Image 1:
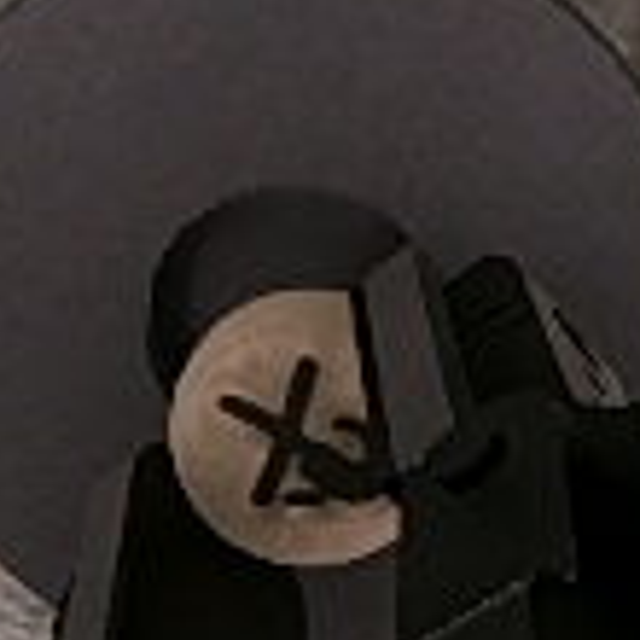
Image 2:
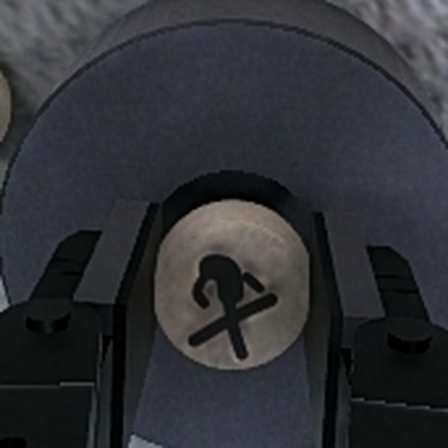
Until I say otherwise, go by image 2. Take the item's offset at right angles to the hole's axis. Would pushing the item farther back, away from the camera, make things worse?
No

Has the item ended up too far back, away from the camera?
No

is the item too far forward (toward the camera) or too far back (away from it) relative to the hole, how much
too far forward, 3 mm

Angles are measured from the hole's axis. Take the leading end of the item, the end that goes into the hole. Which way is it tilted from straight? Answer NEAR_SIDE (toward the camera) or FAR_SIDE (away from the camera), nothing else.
FAR_SIDE
